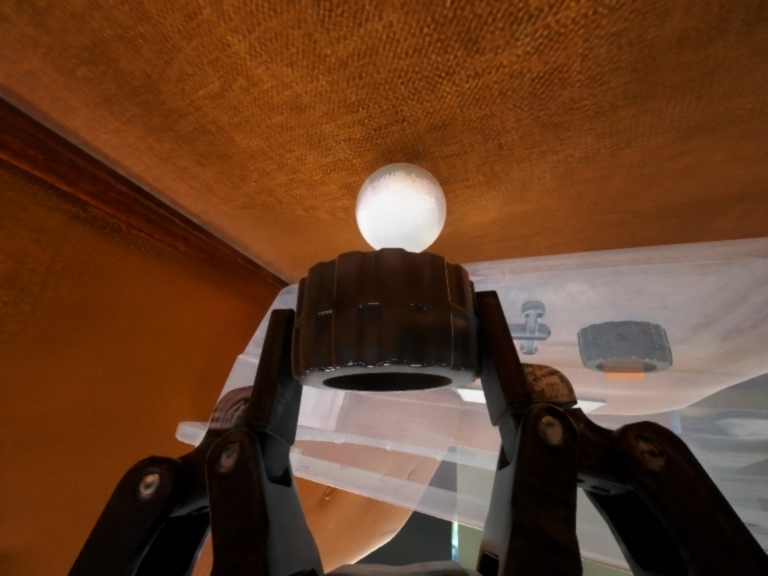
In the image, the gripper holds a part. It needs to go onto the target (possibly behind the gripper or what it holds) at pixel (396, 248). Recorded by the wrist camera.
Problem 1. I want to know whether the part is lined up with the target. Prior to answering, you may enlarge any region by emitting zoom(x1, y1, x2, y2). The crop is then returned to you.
zoom(220, 230, 470, 480)
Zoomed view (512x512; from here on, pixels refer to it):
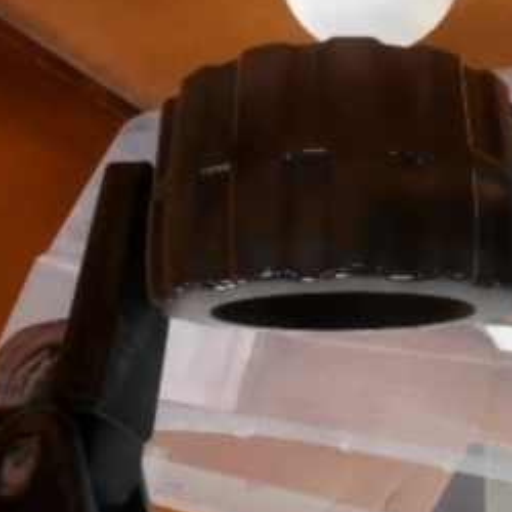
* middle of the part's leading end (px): [339, 129]
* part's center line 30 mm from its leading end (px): [342, 304]
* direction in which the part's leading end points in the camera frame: [-0.01, -0.90, 0.44]
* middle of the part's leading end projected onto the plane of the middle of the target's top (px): [348, 44]
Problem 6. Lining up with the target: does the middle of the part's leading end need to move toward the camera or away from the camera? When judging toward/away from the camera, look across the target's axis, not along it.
toward
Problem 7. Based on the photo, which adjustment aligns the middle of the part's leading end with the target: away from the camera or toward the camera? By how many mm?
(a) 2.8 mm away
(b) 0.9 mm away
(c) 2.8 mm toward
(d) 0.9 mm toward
c
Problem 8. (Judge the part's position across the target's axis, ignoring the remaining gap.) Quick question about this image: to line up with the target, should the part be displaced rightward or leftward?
It should be displaced rightward.
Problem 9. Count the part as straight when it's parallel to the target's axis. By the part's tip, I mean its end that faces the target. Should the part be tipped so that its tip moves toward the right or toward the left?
Its tip should move toward the right.
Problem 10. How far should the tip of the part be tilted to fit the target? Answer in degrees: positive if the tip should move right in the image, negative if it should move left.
+6°
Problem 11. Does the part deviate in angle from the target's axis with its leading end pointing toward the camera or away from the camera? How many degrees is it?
0 degrees
